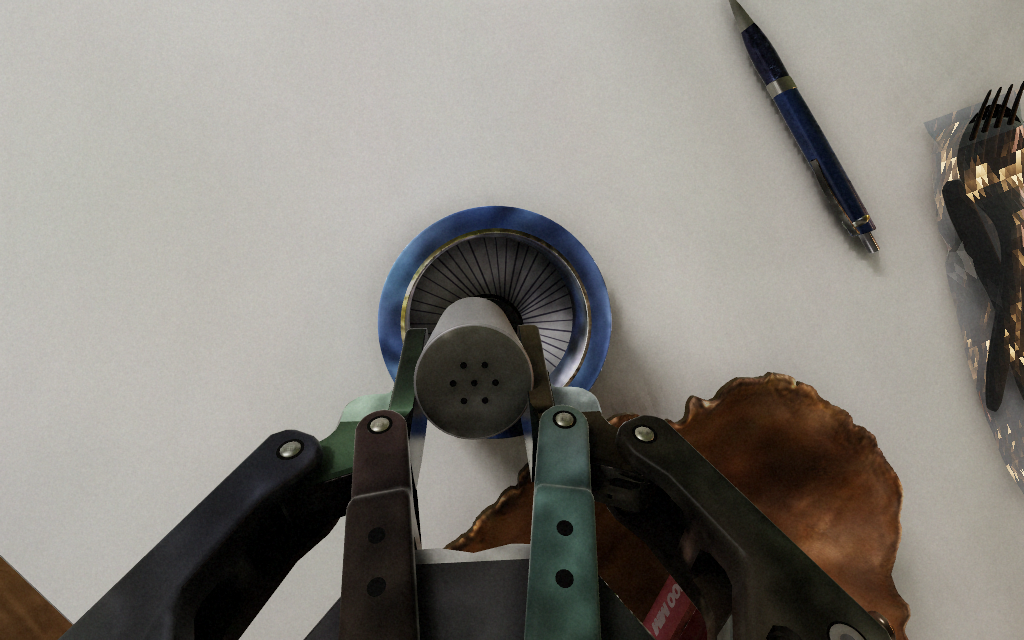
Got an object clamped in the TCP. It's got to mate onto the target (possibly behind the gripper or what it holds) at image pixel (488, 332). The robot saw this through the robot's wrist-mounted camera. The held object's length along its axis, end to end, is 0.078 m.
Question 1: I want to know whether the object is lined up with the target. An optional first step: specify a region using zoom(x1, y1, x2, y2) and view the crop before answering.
zoom(360, 240, 530, 410)
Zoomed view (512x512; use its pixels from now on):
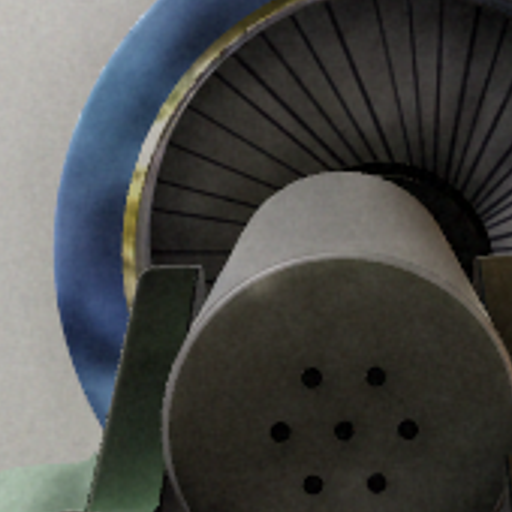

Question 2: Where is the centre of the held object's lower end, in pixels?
[342, 281]

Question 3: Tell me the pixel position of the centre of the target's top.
[387, 279]

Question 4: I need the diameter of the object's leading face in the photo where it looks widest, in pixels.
222 px

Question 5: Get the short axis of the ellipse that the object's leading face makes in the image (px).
217 px

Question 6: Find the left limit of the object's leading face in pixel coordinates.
[231, 282]

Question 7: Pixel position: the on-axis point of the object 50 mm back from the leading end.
[343, 359]

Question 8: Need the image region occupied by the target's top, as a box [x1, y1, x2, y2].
[285, 178, 487, 380]

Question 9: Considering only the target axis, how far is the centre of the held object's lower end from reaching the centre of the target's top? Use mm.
Unclear from nearly end-on: roughly 0 to 12 mm. A side view would help.

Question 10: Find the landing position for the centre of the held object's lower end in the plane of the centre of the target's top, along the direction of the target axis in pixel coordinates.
[342, 279]

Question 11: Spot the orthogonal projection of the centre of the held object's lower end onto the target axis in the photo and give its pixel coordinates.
[388, 281]

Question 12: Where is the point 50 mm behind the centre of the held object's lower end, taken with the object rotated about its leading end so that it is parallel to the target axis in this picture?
[368, 342]

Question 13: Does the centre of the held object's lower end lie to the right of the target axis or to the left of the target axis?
left

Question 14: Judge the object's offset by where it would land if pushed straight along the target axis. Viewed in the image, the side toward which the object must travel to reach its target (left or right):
Right

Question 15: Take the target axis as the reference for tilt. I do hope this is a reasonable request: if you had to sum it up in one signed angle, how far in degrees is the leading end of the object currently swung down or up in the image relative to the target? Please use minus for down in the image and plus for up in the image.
+2°

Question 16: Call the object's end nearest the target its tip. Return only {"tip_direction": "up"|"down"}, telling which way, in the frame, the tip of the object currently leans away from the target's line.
{"tip_direction": "up"}

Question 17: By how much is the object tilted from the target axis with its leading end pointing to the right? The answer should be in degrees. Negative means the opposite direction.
+3
